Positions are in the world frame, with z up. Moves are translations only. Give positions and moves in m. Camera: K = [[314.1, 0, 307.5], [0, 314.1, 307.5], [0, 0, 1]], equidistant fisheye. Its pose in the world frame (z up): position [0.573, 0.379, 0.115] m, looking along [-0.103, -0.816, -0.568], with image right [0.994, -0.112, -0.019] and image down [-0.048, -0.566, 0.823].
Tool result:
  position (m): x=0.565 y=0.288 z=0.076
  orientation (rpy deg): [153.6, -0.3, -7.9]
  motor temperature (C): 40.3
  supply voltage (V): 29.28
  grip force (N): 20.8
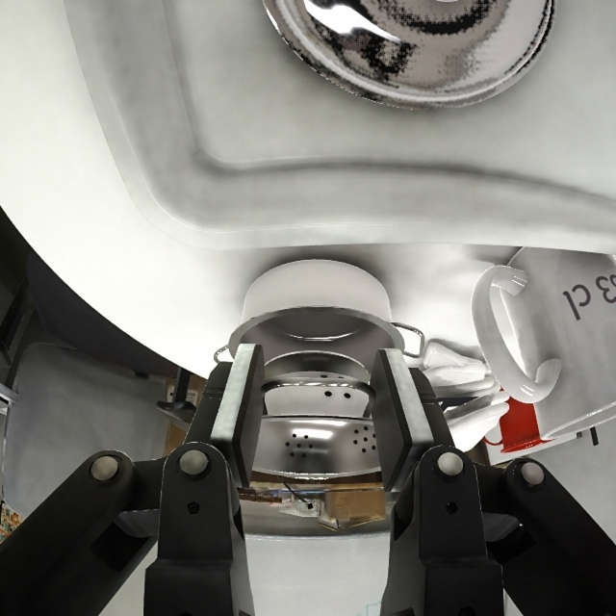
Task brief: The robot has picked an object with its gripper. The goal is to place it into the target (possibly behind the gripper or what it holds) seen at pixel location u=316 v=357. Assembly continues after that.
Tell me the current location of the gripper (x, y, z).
x=0.565 y=0.288 z=0.076
